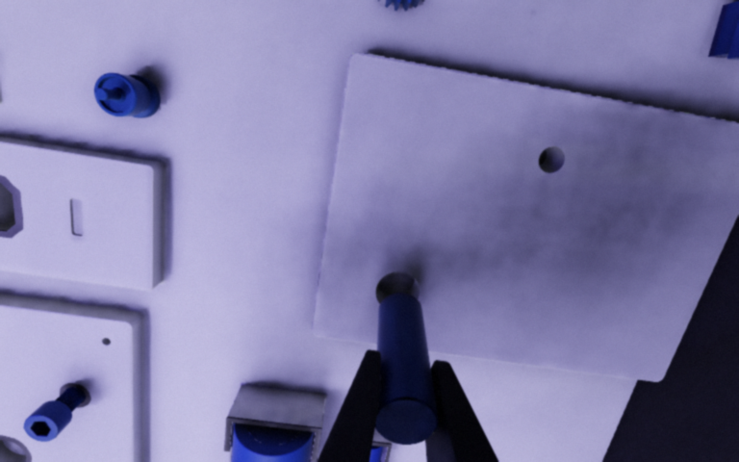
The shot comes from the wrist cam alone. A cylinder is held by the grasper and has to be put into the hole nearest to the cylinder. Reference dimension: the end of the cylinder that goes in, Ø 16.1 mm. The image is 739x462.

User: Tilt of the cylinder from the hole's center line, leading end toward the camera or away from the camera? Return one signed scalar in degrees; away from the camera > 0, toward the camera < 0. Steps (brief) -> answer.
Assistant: If it were straight, the cylinder would be seen about 29° from end-on
It's seen about 34° from end-on
Its tail end leans 34 - 29 = 5° away from the camera, so its leading end points toward the camera
So: -5
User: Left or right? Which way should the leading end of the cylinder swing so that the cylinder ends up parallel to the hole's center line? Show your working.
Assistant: Leading end at [400, 310]
30 mm back along its center line: [403, 368]
If it were straight, that would be at [409, 360]
The difference has a component of 7.9 px left
At about 3.39 px/mm, that's 7.9 / 3.39 = 2.3 mm
Its tail end leans asin(2.3 / 30) = 4° that way, so its leading end points right
So: left
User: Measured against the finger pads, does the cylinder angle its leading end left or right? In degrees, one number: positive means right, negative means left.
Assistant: +2
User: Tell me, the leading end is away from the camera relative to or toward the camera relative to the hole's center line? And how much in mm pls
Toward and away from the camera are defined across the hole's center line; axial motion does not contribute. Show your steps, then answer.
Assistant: Leading end at [400, 310], hole at [397, 292]
Gap along the axis ≈ 8.1 mm
Pushed straight in, it lands at [398, 300]
Its miss has a component of 8.3 px away from the camera
Scale that way ≈ 2.34 px/mm
Offset = 8.3 / 2.34 = 3.5 mm
So: away, 3.5 mm
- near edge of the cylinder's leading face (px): [396, 292]
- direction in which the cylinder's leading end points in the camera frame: [0.04, -0.37, 0.93]
